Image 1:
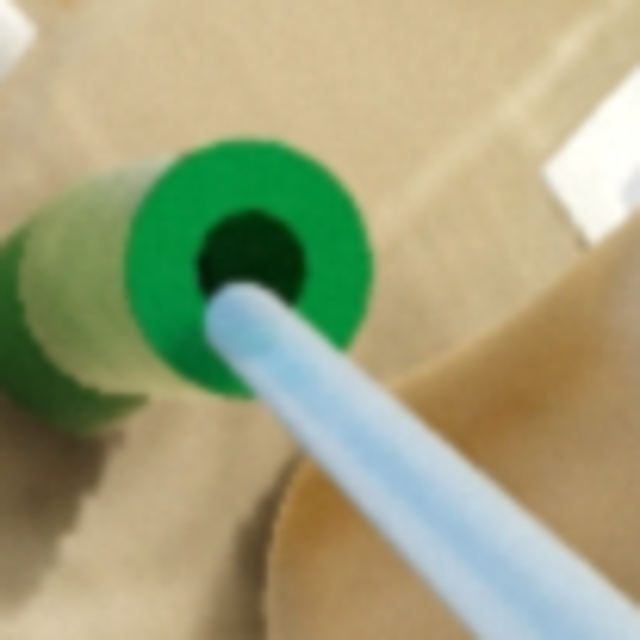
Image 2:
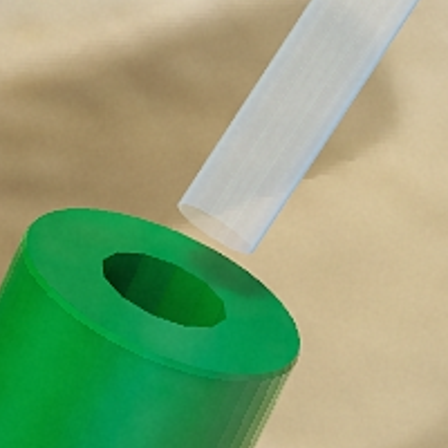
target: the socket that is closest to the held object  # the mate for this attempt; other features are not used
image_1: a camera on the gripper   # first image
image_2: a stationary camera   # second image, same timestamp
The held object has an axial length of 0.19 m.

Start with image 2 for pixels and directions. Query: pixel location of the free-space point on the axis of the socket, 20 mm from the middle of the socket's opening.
[253, 96]
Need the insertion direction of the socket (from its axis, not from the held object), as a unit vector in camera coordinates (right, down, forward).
[-0.39, 0.84, 0.37]
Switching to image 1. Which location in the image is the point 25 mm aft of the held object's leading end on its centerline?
[285, 362]
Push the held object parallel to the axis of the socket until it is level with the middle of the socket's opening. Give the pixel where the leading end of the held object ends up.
[228, 322]
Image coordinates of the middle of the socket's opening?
[251, 267]
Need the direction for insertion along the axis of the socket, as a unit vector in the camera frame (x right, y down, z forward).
[-0.33, 0.13, 0.93]
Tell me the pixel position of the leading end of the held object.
[243, 322]
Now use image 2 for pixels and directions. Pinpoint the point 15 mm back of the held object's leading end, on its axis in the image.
[306, 89]
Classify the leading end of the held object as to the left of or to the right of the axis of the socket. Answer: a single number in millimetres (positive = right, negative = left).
1.8
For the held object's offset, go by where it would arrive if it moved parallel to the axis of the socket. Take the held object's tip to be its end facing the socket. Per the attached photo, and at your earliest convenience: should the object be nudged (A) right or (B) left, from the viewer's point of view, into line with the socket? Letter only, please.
B
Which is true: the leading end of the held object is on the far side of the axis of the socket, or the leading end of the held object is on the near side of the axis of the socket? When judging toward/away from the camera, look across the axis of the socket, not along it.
Far side
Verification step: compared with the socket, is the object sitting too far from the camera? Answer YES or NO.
YES
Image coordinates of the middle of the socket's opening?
[164, 289]
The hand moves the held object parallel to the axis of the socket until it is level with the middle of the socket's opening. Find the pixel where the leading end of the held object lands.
[194, 274]
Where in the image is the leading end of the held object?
[215, 228]
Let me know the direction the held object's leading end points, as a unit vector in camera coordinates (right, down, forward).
[-0.54, 0.82, 0.19]
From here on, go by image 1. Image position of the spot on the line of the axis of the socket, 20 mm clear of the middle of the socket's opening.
[318, 260]
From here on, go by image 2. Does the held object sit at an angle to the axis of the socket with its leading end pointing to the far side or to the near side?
Near side
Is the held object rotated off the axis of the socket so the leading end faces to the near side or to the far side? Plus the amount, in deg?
10 deg to the near side
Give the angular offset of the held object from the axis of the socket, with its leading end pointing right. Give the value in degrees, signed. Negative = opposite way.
-8
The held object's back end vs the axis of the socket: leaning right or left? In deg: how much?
8 deg right
